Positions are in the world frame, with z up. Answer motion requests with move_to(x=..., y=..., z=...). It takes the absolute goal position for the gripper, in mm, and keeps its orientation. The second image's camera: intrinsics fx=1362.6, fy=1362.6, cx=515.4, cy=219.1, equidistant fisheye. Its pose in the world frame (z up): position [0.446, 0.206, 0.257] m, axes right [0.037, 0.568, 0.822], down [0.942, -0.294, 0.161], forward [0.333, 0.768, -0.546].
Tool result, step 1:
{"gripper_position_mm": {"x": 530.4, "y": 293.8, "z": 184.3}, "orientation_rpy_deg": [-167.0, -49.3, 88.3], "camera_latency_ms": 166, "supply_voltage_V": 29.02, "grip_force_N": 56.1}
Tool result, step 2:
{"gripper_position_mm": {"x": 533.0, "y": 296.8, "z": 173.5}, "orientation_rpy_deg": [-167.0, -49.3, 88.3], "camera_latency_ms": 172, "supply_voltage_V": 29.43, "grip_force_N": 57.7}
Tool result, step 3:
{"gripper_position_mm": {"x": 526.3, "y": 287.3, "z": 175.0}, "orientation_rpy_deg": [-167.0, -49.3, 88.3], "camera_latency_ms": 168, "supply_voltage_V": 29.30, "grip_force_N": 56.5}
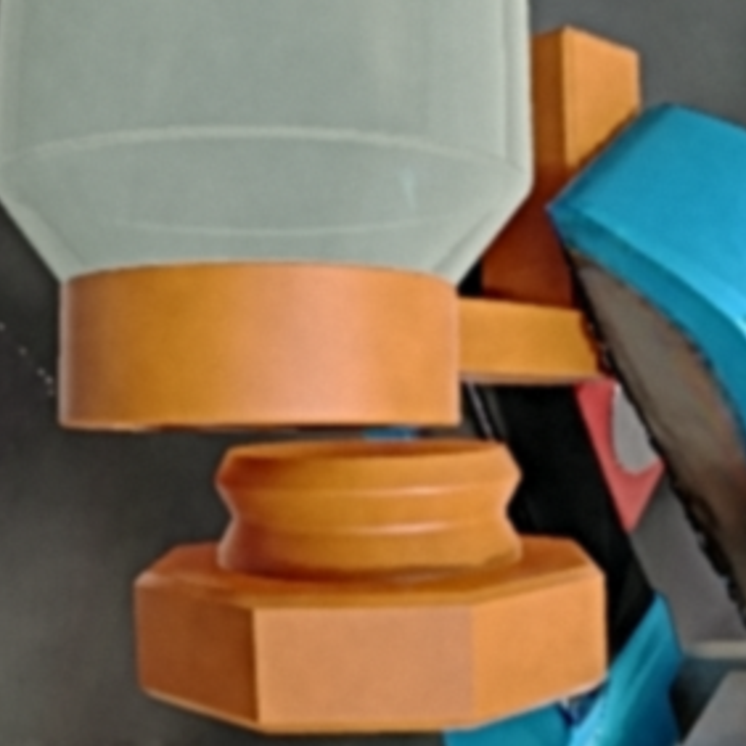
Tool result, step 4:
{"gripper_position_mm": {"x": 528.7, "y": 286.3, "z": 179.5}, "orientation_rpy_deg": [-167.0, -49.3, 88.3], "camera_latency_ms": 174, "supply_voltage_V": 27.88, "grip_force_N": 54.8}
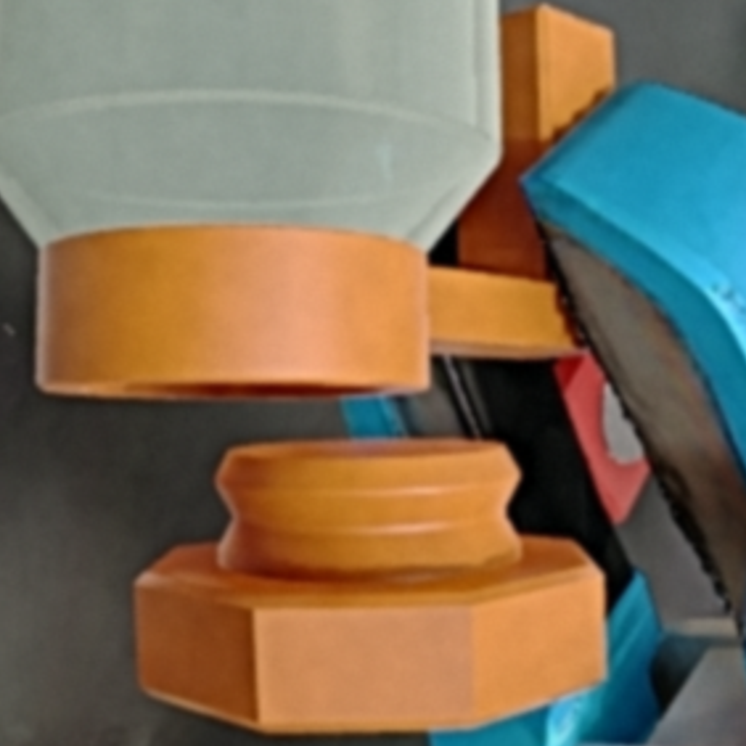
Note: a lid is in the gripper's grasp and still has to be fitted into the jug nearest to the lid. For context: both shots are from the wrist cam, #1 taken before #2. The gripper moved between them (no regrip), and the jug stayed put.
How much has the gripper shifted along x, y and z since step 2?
{"x": -4.3, "y": -10.5, "z": 6.0}
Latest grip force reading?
54.8 N
